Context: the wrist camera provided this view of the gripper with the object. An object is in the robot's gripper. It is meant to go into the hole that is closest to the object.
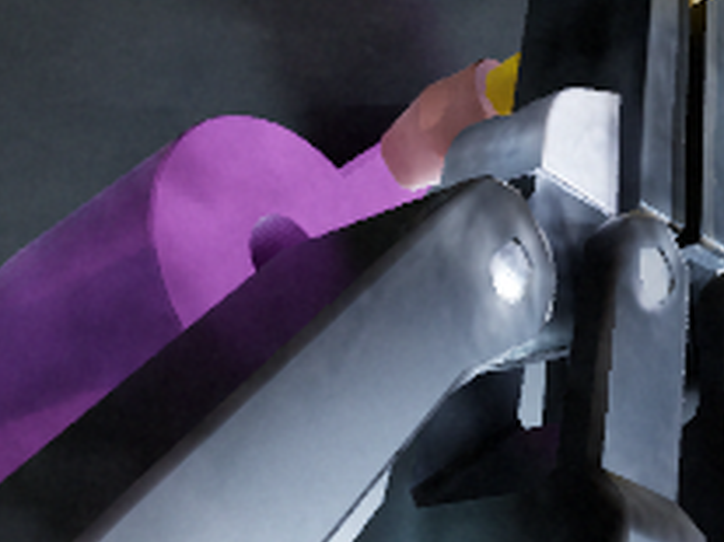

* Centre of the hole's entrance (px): (287, 260)
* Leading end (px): (393, 166)
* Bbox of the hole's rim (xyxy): [249, 214, 323, 308]
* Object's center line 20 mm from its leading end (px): (491, 103)
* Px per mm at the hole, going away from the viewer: 4.4
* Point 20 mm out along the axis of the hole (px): (388, 192)
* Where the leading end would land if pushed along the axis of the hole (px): (276, 245)
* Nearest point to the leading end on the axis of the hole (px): (404, 181)

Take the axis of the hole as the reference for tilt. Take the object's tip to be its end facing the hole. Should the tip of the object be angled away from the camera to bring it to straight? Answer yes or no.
no

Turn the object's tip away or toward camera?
toward
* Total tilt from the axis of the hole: 9 deg
